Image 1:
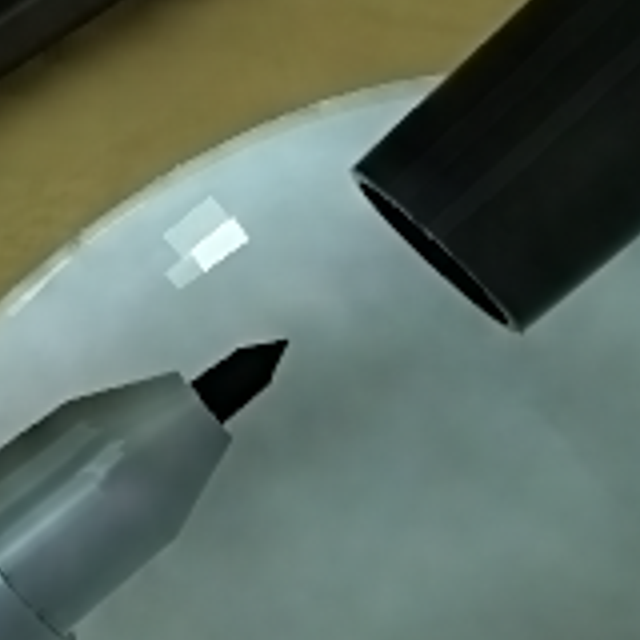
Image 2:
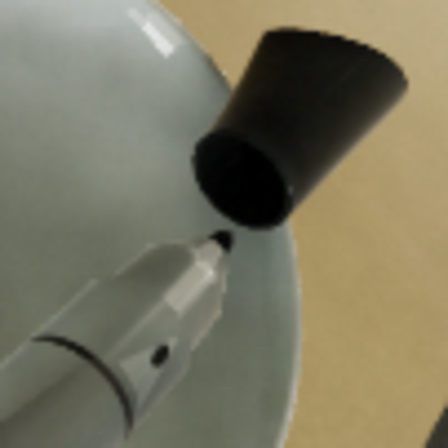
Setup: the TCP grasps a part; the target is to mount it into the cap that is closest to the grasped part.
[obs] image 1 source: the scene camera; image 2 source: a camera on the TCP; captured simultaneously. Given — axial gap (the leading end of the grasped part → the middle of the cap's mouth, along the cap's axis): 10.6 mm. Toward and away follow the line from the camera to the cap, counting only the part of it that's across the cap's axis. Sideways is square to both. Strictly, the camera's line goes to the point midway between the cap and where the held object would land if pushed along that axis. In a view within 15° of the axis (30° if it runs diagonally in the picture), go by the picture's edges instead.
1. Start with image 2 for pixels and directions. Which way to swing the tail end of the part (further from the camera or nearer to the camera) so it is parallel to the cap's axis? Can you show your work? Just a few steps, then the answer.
If it were straight, the part would be seen about 48° from end-on
It's seen about 42° from end-on
Its tail end leans 48 - 42 = 6° nearer to the camera, so its leading end points further from the camera
So: further
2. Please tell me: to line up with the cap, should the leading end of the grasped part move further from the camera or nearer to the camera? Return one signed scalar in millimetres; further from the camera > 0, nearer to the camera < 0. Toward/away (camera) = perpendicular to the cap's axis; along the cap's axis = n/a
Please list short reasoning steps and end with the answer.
Image 2: leading end at (233, 230), cap at (241, 181)
Image 1: leading end at (290, 338), cap at (434, 252)
Let g be the gap along the axis, d the offset away from image 2's camera, and s the offset to the right in image 2
s ≈ 3.7 mm
In image 2 it looks 5.2 mm out along the axis: 0.72 g + 0.69 d - 0.01 s = 5.2
In image 1 it looks -2.4 mm across the axis (down is positive): 0.96 d + 0.28 s = -2.4
Solving: g = 10.7 mm, d = -3.6 mm
So: +3.6
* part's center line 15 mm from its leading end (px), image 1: (111, 477)
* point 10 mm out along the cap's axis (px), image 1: (322, 357)
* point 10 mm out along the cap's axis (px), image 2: (202, 220)
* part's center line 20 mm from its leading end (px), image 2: (152, 313)
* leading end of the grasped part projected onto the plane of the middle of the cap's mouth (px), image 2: (273, 187)
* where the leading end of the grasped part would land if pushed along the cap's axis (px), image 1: (412, 223)
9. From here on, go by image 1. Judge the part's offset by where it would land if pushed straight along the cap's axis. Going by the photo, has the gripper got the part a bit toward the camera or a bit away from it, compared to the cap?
A bit toward the camera, 4.5 mm.
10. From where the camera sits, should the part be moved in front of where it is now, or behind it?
behind
